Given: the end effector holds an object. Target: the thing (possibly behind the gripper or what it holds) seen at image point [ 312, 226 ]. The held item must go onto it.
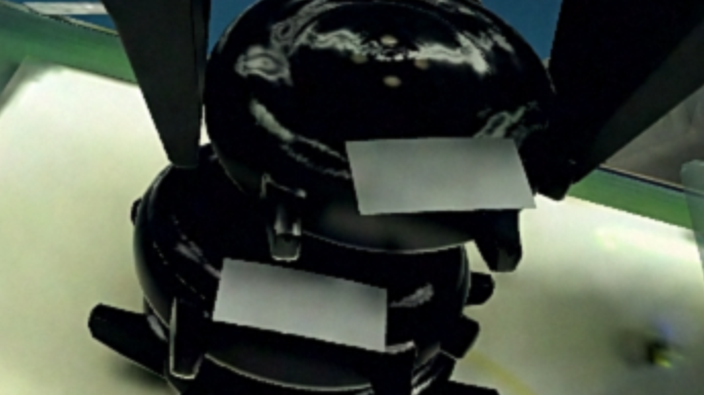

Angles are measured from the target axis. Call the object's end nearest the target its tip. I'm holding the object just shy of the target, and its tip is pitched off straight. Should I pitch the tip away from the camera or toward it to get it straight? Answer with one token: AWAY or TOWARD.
TOWARD
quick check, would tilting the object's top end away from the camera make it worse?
no
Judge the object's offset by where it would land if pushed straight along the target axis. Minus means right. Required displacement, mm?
4.7 mm
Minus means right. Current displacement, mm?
-4.7 mm
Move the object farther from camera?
No
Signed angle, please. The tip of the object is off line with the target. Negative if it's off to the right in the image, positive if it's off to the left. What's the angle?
-3.0°
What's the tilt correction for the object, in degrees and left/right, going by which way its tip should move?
3.0° left
